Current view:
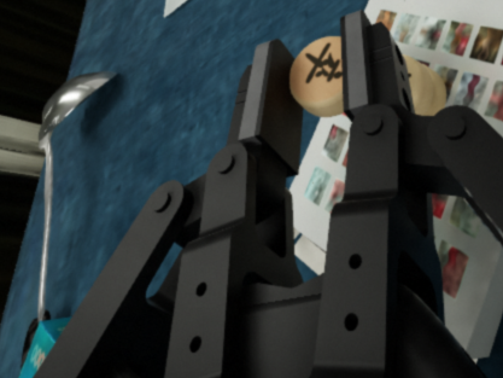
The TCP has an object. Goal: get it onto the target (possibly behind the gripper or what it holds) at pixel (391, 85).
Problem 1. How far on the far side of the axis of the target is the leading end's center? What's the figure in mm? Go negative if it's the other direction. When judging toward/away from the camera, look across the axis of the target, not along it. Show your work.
Leading end at [335, 82], target at [391, 85]
Gap along the axis ≈ 29.5 mm
Pushed straight on, it lands at [386, 106]
Its miss has a component of 4.3 px closer to the camera
Scale that way ≈ 2.17 px/mm
Offset = 4.3 / 2.17 = 2.0 mm
=> -2.0
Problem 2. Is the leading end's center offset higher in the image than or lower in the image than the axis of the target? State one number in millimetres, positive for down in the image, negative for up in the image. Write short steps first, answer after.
Leading end at [335, 82], target at [391, 85]
Gap along the axis ≈ 29.5 mm
Pushed straight on, it lands at [386, 106]
Its miss has a component of 21.3 px down in the image
Scale that way ≈ 2.74 px/mm
Offset = 21.3 / 2.74 = 7.8 mm
=> 7.8
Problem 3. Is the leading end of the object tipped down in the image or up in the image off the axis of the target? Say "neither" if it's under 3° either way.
Down
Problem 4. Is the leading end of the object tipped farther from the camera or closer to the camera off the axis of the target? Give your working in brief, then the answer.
Leading end at [335, 82]
10 mm back along its center line: [321, 67]
If it were straight, that would be at [314, 73]
The difference has a component of 2.7 px closer to the camera
At about 2.17 px/mm, that's 2.7 / 2.17 = 1.2 mm
Its rear end leans asin(1.2 / 10) = 7° that way, so its leading end points farther from the camera
=> Farther
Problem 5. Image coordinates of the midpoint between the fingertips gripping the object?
[321, 60]
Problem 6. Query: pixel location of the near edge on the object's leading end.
[363, 99]
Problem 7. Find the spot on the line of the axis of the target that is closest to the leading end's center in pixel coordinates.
[341, 59]
